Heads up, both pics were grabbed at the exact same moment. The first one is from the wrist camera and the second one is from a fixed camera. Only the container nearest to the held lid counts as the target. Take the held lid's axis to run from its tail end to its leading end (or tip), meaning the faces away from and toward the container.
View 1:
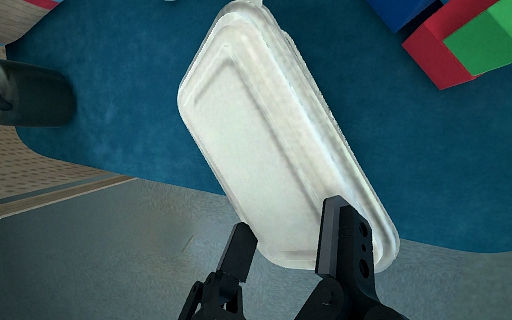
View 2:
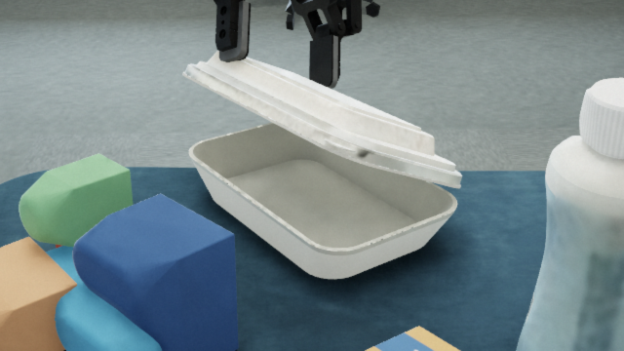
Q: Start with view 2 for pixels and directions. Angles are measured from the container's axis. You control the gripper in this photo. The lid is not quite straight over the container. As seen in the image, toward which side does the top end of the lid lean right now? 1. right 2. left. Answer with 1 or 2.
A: 1
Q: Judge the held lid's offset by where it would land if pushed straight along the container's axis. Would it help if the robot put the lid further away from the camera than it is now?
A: No
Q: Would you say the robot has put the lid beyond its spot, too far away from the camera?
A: Yes
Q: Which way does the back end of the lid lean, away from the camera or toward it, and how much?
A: Away from the camera, 18 degrees.
